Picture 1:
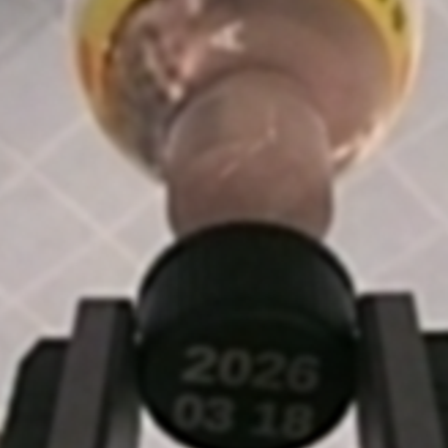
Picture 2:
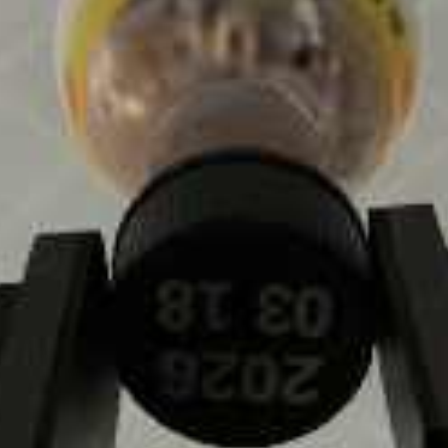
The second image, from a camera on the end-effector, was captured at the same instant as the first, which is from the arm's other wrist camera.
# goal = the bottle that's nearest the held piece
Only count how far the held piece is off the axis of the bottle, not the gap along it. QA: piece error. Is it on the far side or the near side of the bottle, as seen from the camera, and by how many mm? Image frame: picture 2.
Near side, 3 mm
